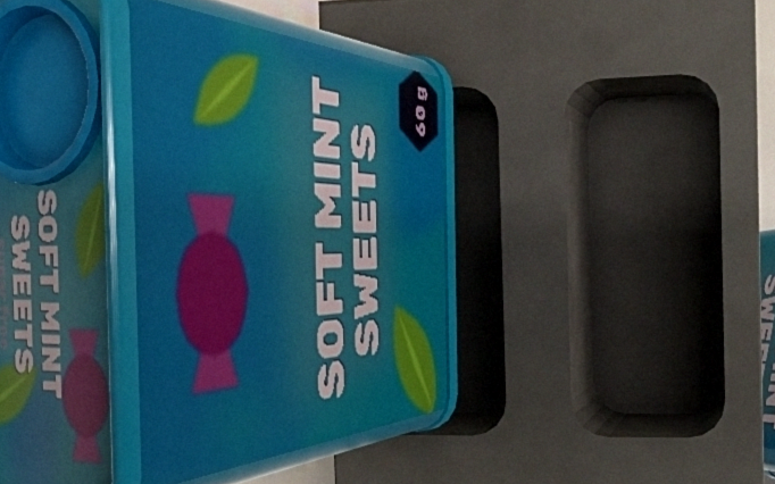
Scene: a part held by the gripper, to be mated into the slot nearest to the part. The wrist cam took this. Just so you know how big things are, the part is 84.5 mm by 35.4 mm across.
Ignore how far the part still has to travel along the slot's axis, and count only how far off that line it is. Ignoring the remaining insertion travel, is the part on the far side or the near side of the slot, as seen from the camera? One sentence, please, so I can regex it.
It is on the far side.

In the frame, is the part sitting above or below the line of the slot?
Above

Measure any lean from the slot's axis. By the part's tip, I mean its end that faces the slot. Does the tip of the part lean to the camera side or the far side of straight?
It leans to the camera side, by 13.0°.
